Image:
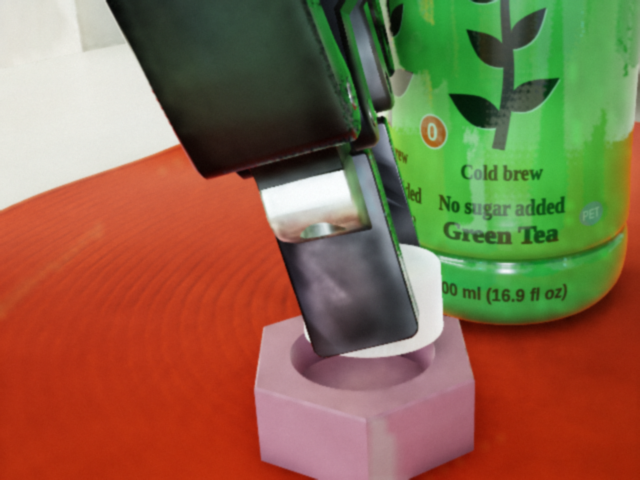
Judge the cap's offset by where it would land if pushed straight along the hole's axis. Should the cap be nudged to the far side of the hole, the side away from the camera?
No
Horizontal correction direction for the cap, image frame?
left
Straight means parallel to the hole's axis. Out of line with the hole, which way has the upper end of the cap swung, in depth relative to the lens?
Away from the lens
